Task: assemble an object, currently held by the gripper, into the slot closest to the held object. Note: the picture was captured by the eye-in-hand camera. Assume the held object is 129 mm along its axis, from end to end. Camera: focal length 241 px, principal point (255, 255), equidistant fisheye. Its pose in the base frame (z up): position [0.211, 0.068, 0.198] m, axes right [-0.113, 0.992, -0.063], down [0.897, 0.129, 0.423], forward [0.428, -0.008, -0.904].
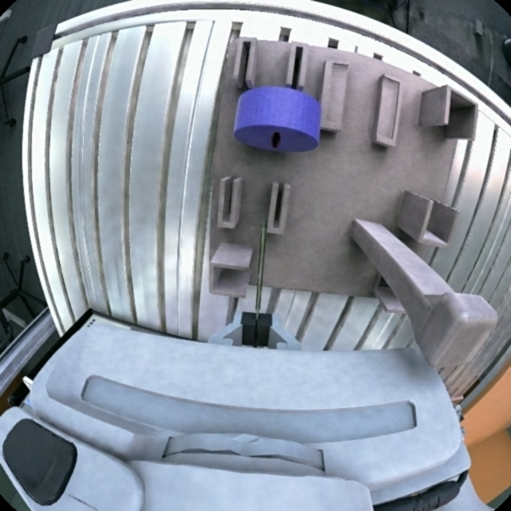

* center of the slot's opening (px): (275, 140)
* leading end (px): (263, 227)
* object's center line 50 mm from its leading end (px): (258, 297)
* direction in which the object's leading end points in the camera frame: [0.06, -0.93, -0.36]
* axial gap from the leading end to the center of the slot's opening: 55.0 mm
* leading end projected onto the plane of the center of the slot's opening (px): (274, 141)
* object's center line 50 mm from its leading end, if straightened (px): (253, 302)
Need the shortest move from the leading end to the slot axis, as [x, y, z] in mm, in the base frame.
[-0.4, 0.4, 1.7]
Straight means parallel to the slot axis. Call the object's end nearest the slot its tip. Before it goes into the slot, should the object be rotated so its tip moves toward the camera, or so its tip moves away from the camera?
It should be rotated so its tip moves away from the camera.
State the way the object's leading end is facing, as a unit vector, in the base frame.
[-1.00, -0.06, -0.07]
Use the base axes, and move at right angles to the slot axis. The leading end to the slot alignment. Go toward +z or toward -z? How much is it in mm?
Unclear from this view: probably between 0.0 mm and 10.0 mm +z. A closer look or another angle would help.
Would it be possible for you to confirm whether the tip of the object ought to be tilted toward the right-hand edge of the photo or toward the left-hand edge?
It ought to be tilted toward the right-hand edge.
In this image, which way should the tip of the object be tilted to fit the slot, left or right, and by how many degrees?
Right, 3.3 degrees
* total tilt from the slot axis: 10.8°
